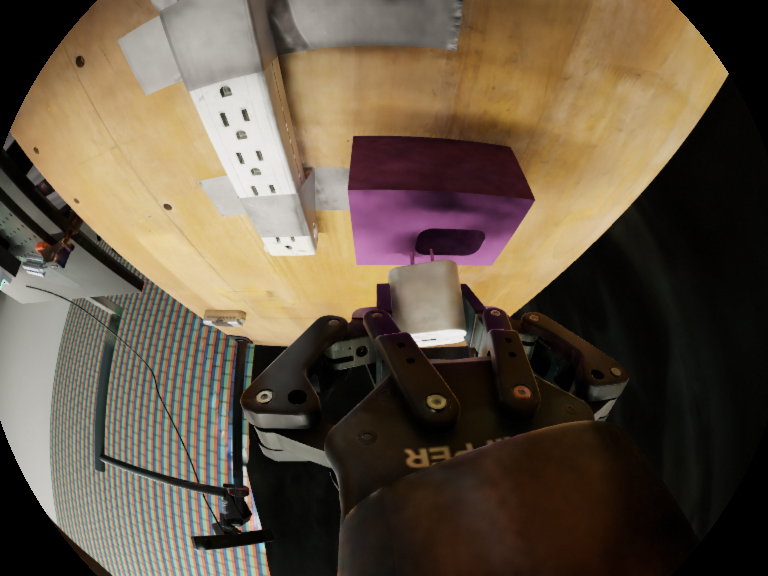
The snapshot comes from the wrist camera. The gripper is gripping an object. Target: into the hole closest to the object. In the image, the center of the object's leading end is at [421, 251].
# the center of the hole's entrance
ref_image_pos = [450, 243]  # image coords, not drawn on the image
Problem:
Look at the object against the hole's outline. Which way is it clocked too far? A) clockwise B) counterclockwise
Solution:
B
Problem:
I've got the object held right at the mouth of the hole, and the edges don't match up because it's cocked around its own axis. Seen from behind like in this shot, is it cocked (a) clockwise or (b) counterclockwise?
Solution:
b
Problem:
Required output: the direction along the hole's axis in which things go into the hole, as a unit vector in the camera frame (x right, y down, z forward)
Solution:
[-0.02, -0.90, 0.43]
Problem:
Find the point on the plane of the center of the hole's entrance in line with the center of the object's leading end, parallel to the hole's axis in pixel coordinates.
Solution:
[420, 241]
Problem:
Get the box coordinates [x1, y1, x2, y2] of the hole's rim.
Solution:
[415, 228, 485, 255]
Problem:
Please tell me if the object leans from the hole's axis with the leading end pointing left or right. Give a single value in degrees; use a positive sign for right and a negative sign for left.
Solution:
0
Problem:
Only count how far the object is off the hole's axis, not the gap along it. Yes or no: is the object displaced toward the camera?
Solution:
Yes
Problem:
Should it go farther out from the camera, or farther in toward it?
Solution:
Farther out from the camera, 6.4 mm.
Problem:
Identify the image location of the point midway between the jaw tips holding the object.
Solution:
[420, 297]
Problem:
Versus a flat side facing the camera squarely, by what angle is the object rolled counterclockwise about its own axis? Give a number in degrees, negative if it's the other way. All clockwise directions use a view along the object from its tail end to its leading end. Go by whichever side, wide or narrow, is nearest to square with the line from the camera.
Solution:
+8
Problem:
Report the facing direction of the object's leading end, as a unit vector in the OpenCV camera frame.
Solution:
[-0.01, -0.89, 0.45]
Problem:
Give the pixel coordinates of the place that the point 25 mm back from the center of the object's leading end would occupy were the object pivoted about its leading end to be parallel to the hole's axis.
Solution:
[424, 287]
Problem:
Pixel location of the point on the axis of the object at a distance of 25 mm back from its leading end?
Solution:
[424, 287]
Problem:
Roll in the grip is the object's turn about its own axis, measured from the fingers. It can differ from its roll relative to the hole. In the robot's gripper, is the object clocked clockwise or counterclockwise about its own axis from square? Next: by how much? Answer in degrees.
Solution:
20 degrees counterclockwise
